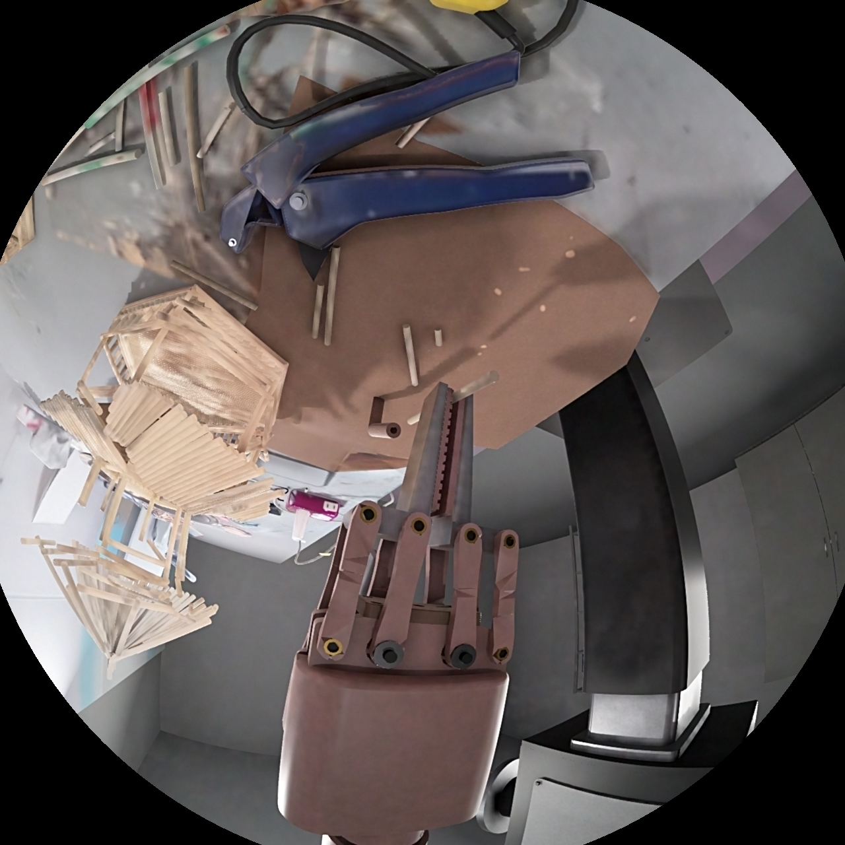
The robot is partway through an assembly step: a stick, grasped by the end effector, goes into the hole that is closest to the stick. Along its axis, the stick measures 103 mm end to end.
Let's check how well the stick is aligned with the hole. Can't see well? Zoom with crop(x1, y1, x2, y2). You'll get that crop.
crop(360, 350, 460, 450)
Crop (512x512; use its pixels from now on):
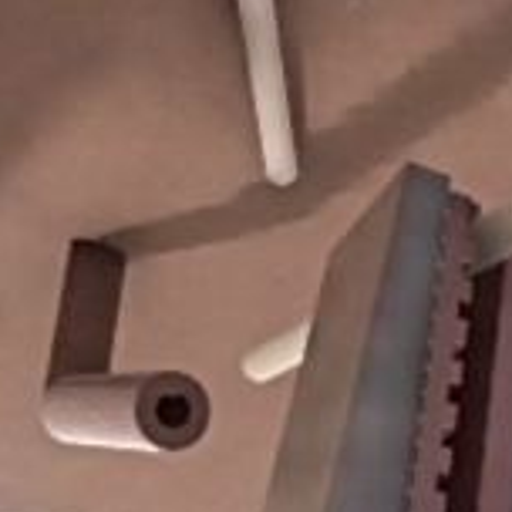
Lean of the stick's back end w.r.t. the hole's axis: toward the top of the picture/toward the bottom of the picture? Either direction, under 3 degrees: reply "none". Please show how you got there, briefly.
Leading end at [258, 364]
50 mm back along its center line: [404, 285]
If it were straight, that would be at [439, 354]
The difference has a component of 69.4 px toward the top of the picture
At about 9.92 px/mm, that's 69.4 / 9.92 = 7.0 mm
Its back end leans asin(7.0 / 50) = 8° that way, so its leading end points toward the bottom of the picture
Answer: Up
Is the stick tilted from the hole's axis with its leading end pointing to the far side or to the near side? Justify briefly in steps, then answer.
Leading end at [258, 364]
50 mm back along its center line: [404, 285]
If it were straight, that would be at [439, 354]
The difference has a component of 30.6 px to the near side
At about 8.82 px/mm, that's 30.6 / 8.82 = 3.5 mm
Its back end leans asin(3.5 / 50) = 4° that way, so its leading end points to the far side
Answer: Far side
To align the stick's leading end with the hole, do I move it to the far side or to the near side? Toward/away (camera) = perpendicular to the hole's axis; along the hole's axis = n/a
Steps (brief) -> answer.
Leading end at [258, 364], hole at [173, 410]
Gap along the axis ≈ 12.8 mm
Pushed straight in, it lands at [224, 366]
Its miss has a component of 52.4 px to the far side
Scale that way ≈ 6.92 px/mm
Offset = 52.4 / 6.92 = 7.6 mm
Answer: Near side
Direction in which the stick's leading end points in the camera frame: [-0.33, 0.16, 0.93]
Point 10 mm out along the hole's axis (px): [197, 411]
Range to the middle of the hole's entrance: 21.6 cm
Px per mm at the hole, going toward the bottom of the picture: 7.4
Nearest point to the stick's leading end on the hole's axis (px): [204, 411]
